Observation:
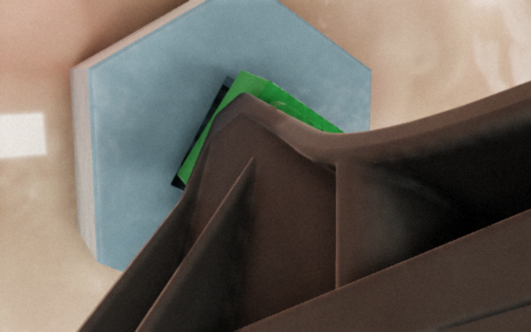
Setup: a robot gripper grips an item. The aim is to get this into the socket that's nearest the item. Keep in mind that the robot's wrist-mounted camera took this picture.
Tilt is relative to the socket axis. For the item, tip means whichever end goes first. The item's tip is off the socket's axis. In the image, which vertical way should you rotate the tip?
Down

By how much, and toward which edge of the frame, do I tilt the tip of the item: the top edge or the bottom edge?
9° toward the bottom edge

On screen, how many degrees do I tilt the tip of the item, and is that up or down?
9°, down

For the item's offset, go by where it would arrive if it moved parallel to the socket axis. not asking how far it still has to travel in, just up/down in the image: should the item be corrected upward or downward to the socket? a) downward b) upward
a

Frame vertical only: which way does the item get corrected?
Toward the bottom

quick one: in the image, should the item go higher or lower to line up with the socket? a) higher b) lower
b
